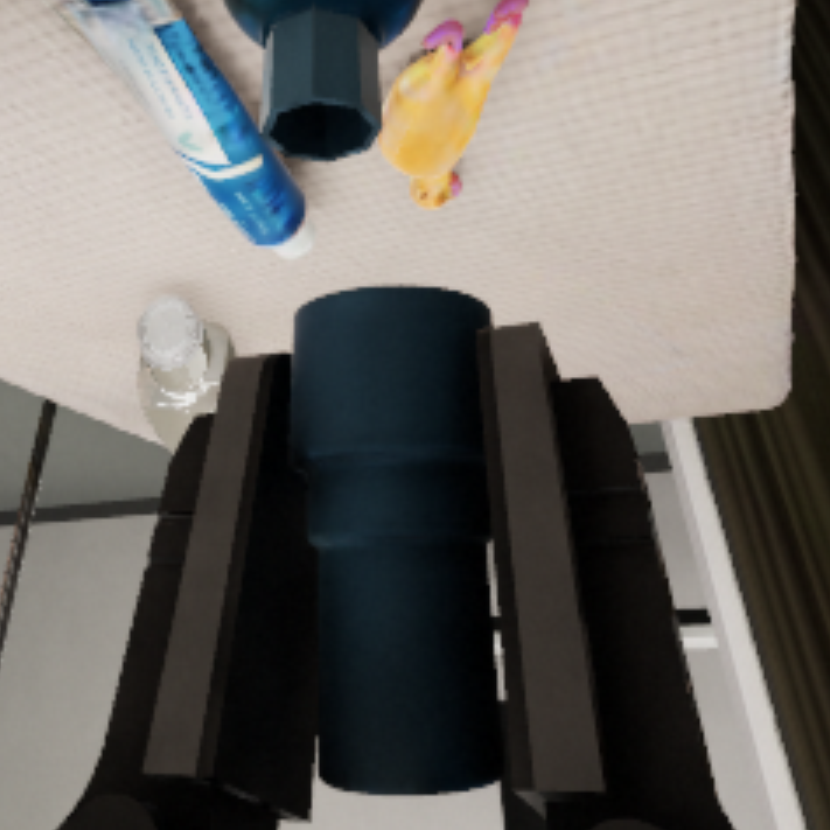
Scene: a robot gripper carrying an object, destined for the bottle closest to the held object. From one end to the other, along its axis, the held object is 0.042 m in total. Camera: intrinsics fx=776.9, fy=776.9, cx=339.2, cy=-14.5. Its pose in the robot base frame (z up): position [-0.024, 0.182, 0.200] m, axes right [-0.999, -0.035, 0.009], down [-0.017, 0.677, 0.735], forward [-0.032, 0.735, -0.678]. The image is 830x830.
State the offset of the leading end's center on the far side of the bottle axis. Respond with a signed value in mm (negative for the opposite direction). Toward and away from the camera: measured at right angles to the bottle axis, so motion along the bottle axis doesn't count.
-3.0
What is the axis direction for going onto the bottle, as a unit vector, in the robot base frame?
[0.00, 0.00, -1.00]
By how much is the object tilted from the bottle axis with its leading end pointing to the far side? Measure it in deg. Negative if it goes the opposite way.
-5
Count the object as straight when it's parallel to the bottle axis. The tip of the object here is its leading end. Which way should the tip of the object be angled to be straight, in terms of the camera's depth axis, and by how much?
Away from the camera, 5°
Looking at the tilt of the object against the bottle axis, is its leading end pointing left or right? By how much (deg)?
1° left
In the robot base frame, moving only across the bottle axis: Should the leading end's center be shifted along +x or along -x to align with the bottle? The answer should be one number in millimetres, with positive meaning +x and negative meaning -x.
+9.1
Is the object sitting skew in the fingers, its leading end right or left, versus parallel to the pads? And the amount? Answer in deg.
0°
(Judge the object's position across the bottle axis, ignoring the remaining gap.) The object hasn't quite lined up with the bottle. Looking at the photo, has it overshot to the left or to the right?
It has overshot to the right.
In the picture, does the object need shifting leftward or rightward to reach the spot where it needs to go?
It needs shifting leftward.
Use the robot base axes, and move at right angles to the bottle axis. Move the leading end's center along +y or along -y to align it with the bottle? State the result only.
+y
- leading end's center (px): (391, 311)
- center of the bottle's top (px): (320, 131)
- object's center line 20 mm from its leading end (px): (405, 501)
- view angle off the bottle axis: 58°
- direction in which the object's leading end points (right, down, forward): [-0.03, -0.79, 0.61]
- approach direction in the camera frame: [-0.01, -0.74, 0.68]
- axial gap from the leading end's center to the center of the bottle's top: 28.4 mm
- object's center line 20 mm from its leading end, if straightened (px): (402, 499)
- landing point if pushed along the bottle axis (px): (381, 119)
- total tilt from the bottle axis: 5°
